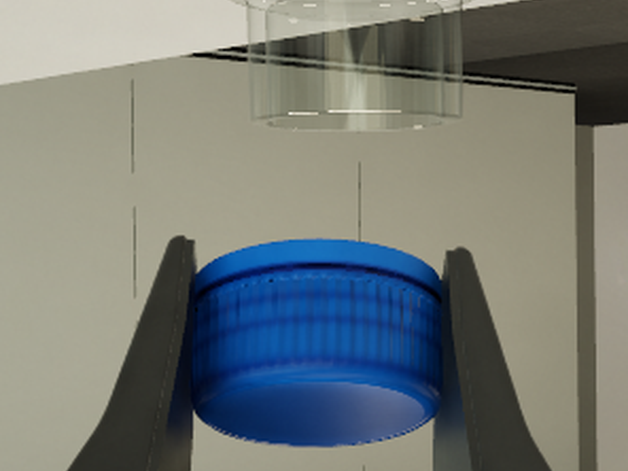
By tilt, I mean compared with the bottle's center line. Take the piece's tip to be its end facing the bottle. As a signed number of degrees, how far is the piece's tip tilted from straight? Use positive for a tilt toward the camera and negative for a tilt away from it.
-24°

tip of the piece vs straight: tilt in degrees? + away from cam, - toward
+24°

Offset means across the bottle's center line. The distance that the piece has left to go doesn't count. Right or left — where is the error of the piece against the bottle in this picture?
Left

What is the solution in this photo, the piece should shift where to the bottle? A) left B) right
B

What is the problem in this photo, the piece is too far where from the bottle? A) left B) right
A
